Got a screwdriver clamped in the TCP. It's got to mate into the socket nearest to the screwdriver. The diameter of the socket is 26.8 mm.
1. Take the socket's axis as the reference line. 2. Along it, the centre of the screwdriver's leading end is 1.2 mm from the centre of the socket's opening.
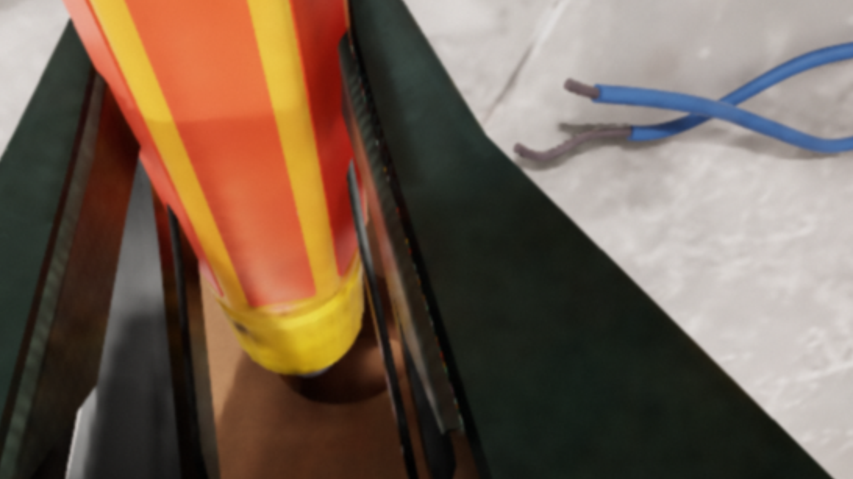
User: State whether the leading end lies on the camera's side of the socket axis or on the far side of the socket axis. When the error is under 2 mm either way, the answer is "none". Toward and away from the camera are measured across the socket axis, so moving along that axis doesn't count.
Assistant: none
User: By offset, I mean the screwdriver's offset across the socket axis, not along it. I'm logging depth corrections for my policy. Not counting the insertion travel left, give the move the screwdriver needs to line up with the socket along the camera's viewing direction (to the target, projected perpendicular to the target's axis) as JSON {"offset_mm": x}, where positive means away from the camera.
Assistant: {"offset_mm": 1.3}
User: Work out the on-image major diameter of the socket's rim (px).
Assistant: 154 px
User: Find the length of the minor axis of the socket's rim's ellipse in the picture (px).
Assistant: 128 px
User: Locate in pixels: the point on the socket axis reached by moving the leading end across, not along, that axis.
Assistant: (345, 331)
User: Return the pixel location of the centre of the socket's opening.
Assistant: (346, 335)
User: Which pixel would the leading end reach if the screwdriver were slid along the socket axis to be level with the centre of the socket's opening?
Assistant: (311, 354)
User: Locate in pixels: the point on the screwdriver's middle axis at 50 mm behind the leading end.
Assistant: (259, 182)
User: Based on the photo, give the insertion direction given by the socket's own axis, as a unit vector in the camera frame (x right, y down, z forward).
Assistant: [0.16, 0.56, 0.81]
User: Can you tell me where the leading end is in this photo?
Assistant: (309, 350)
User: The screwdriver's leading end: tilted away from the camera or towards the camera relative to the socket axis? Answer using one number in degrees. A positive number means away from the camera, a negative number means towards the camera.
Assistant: 10
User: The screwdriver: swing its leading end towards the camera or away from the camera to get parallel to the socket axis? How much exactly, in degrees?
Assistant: Towards, 10°
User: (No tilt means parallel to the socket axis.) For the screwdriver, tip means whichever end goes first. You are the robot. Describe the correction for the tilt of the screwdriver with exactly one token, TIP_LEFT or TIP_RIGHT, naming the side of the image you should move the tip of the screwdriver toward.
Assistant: TIP_RIGHT
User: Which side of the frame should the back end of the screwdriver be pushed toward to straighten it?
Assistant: Left
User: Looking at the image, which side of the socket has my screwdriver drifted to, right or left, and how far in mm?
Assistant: Left, 6.8 mm
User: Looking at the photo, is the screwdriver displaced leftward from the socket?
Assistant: Yes
